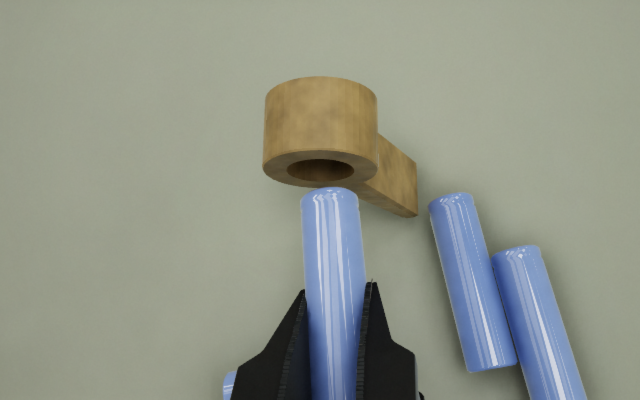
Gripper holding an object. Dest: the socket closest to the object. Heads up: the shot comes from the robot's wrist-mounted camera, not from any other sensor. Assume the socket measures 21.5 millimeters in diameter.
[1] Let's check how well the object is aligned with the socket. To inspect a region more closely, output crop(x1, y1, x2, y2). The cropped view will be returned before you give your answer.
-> crop(160, 90, 450, 380)
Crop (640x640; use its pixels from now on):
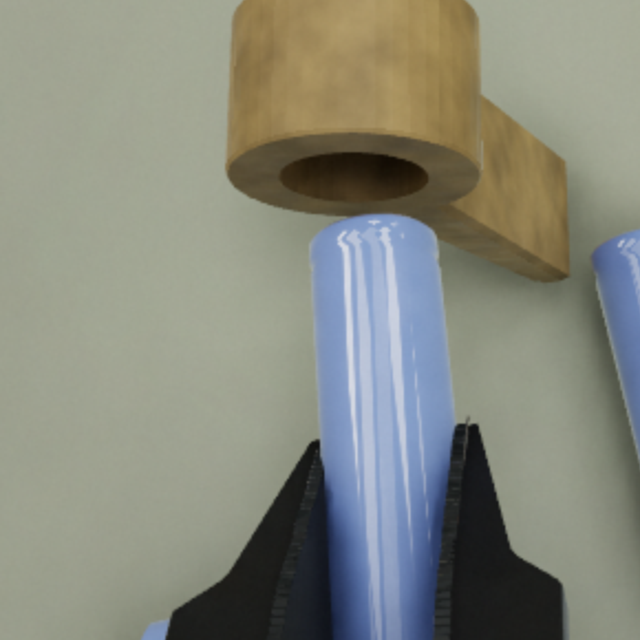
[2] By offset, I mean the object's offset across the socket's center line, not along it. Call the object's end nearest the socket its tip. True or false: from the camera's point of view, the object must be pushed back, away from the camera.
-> True
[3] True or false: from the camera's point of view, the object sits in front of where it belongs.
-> True
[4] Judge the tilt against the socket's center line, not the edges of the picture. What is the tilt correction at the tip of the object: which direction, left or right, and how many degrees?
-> Right, 5°
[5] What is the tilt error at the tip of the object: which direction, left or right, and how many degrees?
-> Left, 5°
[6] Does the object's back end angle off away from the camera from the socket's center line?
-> no
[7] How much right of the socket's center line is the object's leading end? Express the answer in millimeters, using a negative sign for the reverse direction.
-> 3
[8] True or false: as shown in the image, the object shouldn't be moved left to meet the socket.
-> False
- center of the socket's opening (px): (353, 178)
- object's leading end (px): (372, 238)
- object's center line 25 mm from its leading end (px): (386, 409)
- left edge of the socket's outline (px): (278, 178)
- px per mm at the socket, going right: 7.0
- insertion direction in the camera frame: [0.01, -0.96, 0.28]
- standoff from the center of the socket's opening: 9 mm
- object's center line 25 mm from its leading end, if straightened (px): (371, 416)
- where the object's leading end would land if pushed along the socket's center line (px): (372, 175)
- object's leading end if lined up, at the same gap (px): (353, 241)
